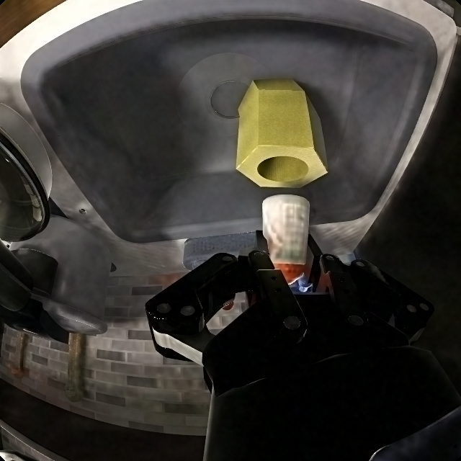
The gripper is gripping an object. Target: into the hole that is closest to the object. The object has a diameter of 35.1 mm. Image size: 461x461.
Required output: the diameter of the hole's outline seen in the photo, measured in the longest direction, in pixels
51

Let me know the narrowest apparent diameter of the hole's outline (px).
26

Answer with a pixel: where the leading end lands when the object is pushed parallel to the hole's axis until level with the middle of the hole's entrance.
[285, 179]

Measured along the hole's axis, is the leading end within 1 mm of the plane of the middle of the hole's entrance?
No

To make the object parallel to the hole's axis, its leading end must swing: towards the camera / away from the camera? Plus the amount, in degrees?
4° away

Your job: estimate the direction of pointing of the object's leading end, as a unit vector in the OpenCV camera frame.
[0.07, -0.98, 0.17]

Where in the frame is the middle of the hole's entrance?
[282, 170]

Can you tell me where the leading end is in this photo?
[286, 201]

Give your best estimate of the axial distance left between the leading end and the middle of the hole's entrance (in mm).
17.9

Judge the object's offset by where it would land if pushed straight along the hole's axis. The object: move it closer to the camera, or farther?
Closer

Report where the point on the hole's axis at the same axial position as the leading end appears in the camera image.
[283, 193]

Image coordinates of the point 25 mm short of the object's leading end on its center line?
[285, 234]

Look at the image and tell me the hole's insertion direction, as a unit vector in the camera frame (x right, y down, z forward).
[0.07, -0.97, 0.24]
